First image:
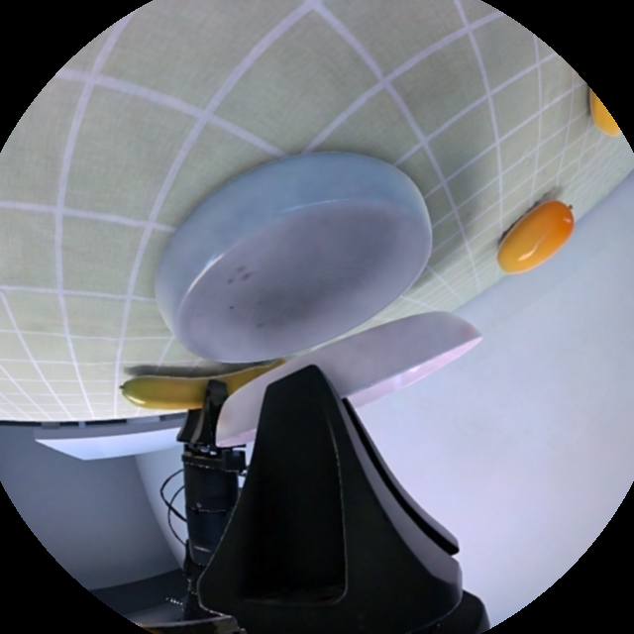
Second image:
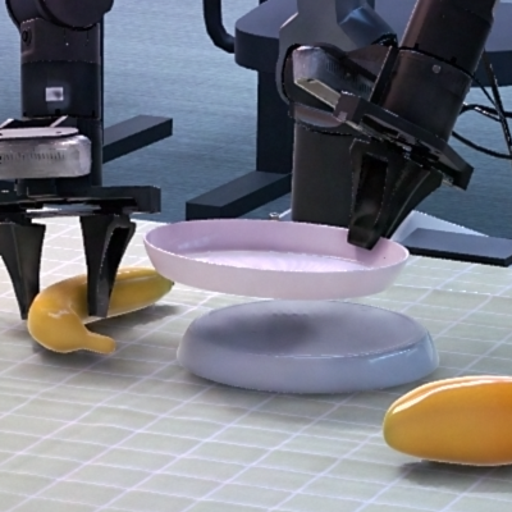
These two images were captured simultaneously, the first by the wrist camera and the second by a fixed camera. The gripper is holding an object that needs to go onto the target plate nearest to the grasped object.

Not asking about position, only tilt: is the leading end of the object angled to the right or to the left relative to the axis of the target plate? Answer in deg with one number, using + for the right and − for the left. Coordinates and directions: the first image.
+1

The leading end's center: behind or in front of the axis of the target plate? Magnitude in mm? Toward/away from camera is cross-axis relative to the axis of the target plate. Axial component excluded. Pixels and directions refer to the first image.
Behind, 29.8 mm

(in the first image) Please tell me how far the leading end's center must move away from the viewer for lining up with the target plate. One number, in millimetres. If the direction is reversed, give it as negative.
-29.8

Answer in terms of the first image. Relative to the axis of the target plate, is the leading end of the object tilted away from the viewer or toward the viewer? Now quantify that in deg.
Away, 4 degrees

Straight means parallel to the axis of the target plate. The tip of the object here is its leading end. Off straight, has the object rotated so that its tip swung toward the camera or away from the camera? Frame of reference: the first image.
Away from the camera

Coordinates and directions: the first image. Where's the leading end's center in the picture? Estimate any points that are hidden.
[343, 375]

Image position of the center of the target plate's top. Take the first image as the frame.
[315, 311]

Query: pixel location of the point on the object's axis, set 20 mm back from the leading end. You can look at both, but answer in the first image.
[354, 402]

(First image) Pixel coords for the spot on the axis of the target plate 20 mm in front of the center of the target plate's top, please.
[327, 339]

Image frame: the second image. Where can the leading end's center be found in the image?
[274, 276]

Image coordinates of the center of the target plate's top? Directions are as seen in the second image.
[308, 326]

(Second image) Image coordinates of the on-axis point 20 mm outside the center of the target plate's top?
[309, 299]

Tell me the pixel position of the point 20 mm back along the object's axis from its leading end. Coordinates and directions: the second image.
[276, 247]

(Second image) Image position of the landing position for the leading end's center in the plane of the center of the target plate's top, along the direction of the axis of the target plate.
[273, 332]

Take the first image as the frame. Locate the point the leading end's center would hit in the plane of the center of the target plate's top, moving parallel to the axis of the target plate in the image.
[322, 325]

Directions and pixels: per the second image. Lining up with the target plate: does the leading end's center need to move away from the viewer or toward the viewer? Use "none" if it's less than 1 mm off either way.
Away

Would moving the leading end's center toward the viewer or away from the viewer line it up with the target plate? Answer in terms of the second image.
Away
